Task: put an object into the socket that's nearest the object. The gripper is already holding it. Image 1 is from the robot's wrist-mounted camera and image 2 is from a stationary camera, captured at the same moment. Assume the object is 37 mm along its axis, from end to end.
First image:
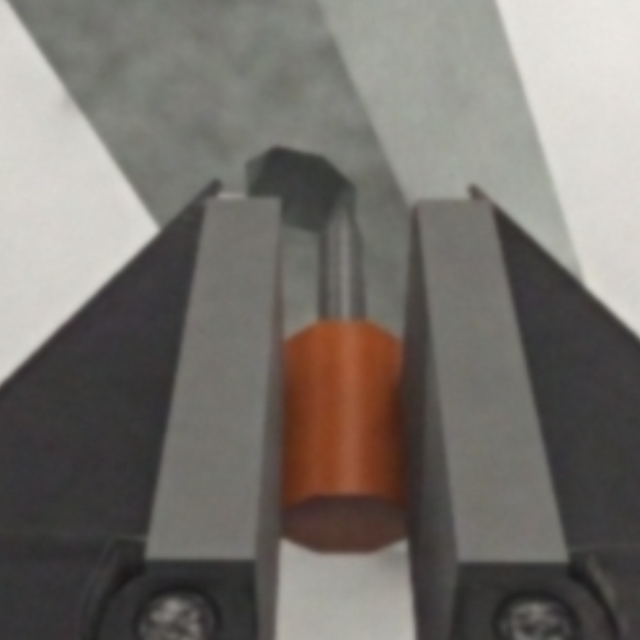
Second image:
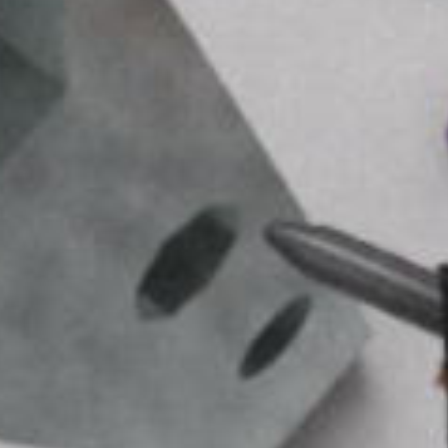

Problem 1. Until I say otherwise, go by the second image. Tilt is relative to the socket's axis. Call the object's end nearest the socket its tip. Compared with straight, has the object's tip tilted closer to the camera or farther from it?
Closer to the camera.
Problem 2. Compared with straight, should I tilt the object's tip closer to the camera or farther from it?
Farther from the camera.
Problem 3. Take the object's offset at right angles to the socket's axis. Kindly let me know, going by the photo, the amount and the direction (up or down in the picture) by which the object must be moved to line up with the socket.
Down, 6.9 mm
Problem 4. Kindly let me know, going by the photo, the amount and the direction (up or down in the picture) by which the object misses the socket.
Up, 6.9 mm
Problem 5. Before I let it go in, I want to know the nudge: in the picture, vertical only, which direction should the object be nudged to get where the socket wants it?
Down
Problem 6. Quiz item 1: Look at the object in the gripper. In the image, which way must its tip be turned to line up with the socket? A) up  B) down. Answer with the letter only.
A
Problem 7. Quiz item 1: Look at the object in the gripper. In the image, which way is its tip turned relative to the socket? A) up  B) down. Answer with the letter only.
B
